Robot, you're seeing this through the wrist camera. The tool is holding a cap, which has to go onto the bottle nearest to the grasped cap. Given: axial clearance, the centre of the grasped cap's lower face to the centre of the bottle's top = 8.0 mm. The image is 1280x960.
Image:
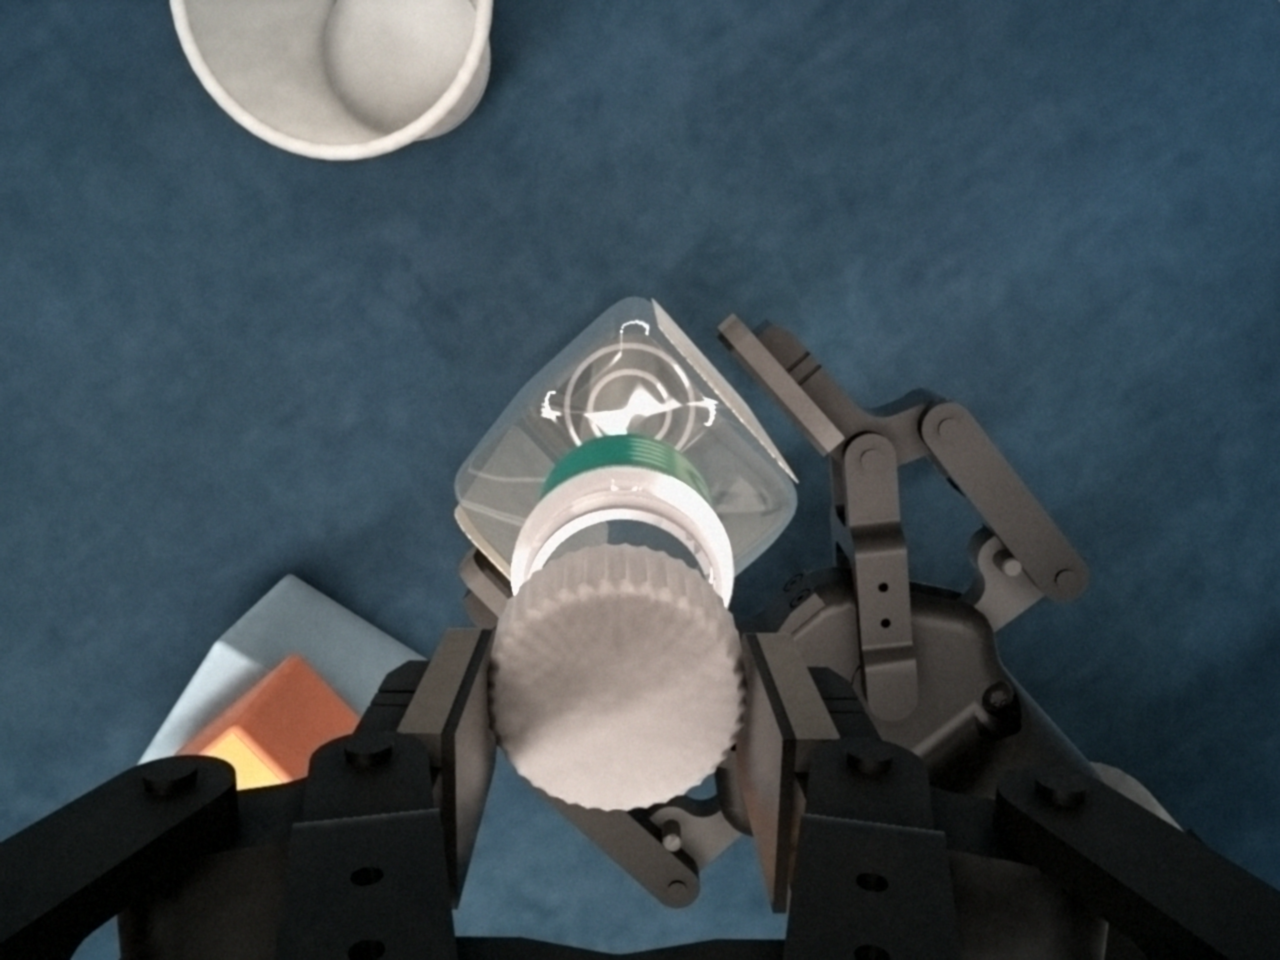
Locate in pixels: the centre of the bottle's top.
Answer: (621, 603)

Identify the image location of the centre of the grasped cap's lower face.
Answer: (616, 655)

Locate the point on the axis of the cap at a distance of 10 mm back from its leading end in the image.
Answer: (616, 689)

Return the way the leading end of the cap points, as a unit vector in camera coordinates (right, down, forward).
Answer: [-0.02, -0.32, 0.95]

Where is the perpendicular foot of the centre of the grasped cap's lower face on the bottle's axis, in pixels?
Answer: (620, 621)

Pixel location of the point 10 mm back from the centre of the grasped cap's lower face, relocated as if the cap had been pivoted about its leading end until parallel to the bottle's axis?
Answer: (614, 682)

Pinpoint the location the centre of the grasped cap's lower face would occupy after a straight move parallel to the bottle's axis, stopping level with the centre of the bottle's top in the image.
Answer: (617, 635)

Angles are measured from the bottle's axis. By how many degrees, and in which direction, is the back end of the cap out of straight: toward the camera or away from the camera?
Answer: 6°, away from the camera

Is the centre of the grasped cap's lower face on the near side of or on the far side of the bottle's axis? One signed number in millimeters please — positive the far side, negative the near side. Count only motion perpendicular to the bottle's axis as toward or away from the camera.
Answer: +5.4
